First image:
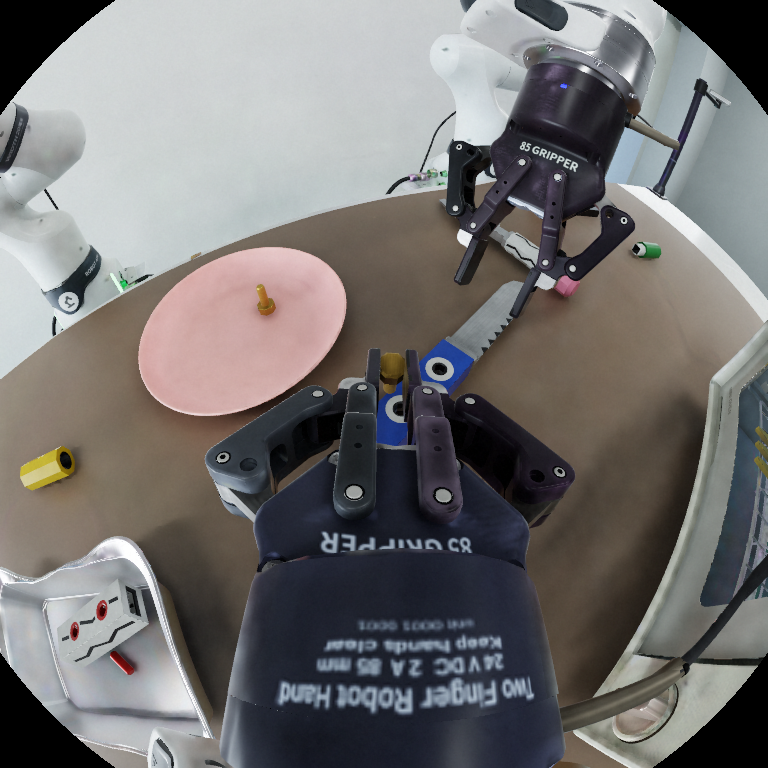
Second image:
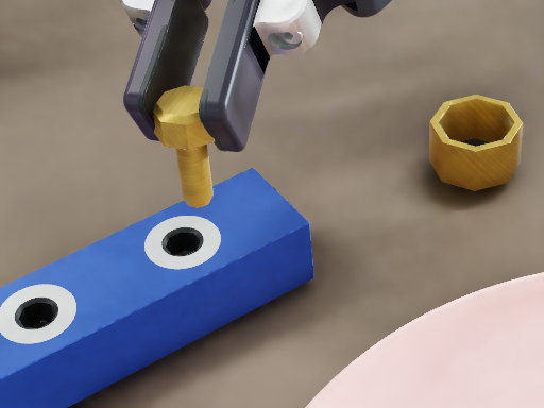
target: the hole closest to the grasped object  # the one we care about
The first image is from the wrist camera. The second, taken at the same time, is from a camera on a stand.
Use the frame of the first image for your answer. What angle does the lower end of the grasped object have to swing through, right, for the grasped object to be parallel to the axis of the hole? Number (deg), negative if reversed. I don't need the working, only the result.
1

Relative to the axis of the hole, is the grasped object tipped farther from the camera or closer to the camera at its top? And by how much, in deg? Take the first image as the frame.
closer, 5°

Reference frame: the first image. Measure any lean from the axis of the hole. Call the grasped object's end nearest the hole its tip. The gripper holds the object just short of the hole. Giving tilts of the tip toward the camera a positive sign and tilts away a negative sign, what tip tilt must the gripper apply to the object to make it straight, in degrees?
+5°

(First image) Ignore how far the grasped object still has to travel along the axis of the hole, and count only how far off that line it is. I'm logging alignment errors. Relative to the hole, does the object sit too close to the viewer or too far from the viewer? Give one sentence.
It sits too far from the viewer.

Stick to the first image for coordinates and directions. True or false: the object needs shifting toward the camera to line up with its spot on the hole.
True
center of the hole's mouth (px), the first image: (401, 408)
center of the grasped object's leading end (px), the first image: (389, 389)
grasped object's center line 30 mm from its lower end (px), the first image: (392, 364)
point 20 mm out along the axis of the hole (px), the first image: (403, 393)
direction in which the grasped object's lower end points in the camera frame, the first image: [-0.03, 0.46, 0.89]
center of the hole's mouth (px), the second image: (182, 241)
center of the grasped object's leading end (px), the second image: (198, 201)
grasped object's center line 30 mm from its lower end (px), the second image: (185, 103)
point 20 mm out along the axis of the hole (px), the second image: (172, 187)
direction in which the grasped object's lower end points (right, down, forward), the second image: [0.07, 0.80, 0.60]
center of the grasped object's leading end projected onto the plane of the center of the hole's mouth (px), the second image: (207, 254)
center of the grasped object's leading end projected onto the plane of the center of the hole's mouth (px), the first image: (388, 404)

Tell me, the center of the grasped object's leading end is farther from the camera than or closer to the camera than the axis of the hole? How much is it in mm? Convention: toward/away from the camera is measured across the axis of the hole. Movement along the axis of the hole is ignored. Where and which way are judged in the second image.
closer, 6.6 mm

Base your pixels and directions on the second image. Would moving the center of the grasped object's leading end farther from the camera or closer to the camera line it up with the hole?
farther

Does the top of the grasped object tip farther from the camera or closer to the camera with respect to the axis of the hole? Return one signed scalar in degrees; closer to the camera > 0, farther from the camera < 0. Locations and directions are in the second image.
-5

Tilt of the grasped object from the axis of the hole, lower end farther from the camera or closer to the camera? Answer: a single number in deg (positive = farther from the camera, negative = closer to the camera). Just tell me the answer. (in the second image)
-5
